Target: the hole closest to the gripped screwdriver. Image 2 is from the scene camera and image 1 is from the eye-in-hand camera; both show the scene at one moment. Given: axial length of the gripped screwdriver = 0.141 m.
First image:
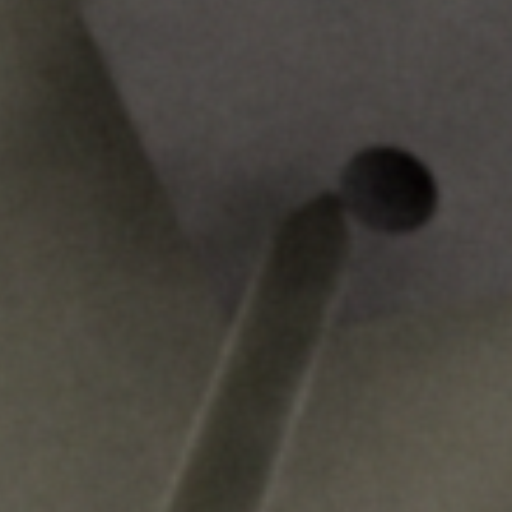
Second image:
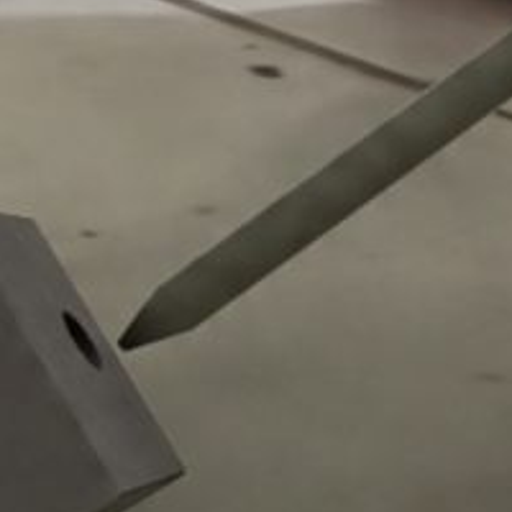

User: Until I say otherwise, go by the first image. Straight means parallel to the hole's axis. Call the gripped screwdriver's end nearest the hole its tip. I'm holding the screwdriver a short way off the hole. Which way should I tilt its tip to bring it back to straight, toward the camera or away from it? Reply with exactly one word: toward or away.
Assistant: toward
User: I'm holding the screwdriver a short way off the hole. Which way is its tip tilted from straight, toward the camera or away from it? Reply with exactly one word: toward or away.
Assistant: away
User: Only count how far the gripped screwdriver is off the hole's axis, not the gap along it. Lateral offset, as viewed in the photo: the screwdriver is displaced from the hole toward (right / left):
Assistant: Left
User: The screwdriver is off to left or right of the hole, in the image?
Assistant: Left
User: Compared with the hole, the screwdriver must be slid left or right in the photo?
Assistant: Right
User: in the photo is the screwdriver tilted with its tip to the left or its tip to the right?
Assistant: left
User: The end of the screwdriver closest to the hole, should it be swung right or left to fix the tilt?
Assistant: It should be swung right.
